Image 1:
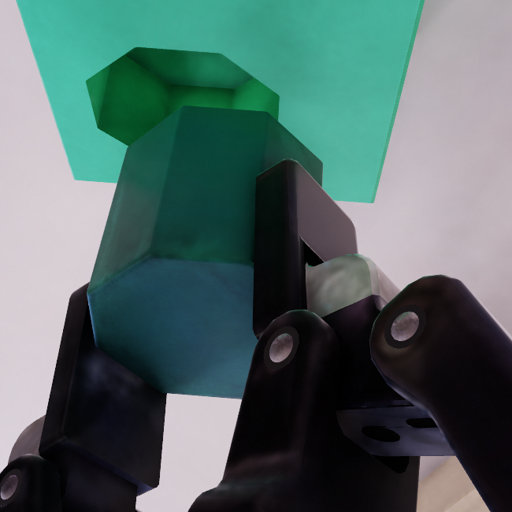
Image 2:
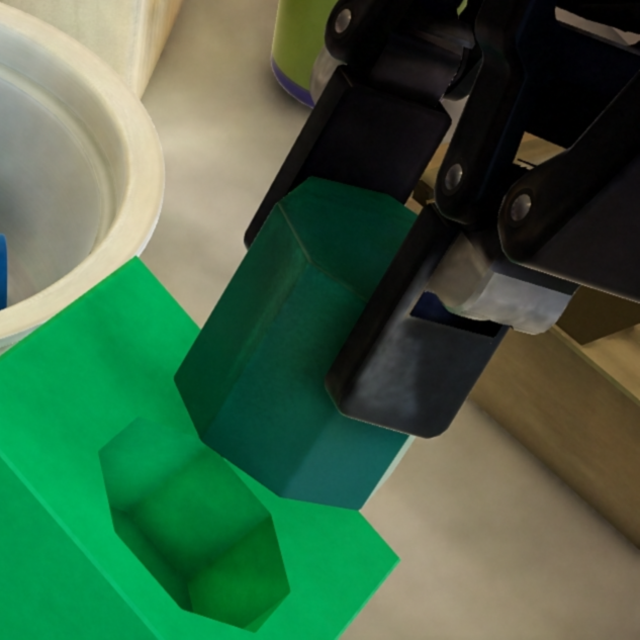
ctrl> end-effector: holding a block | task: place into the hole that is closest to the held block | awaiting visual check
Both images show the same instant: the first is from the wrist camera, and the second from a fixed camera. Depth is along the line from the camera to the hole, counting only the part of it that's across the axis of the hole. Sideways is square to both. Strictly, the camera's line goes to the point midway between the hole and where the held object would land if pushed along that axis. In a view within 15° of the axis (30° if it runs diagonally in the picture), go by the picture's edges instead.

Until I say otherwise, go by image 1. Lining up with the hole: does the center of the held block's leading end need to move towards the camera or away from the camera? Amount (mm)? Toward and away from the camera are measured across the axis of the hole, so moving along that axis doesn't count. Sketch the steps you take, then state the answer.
Image 1: leading end at [224, 184], hole at [184, 112]
Image 2: leading end at [281, 428], hole at [195, 522]
Let g be the gap along the axis, d the offset away from image 1's camera, and s the offset to the right in image 1
s ≈ 10.3 mm
In image 1 it looks 12.9 mm out along the axis: 0.81 g + 0.59 d - 0.02 s = 12.9
In image 2 it looks -3.2 mm across the axis (down is positive): 1.0 d + 0.06 s = -3.2
Solving: g = 19.0 mm, d = -3.8 mm
Answer: 3.8 mm away

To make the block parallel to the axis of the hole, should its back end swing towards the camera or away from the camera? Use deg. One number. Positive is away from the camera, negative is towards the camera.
+16

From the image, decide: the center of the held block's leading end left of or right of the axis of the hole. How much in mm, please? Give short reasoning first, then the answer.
Leading end at [224, 184], hole at [184, 112]
Gap along the axis ≈ 18.9 mm
Pushed straight in, it lands at [233, 109]
Its miss has a component of 48.0 px right
Scale that way ≈ 4.67 px/mm
Offset = 48.0 / 4.67 = 10.3 mm
Answer: 10.3 mm right

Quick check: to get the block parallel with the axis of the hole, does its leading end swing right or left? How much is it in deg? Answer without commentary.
2 degrees left
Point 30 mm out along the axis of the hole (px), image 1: [166, 233]
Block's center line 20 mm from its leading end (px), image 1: [214, 255]
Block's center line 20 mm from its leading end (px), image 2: [336, 340]
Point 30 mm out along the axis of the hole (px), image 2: [313, 426]
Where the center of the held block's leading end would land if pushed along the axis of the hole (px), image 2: [209, 487]
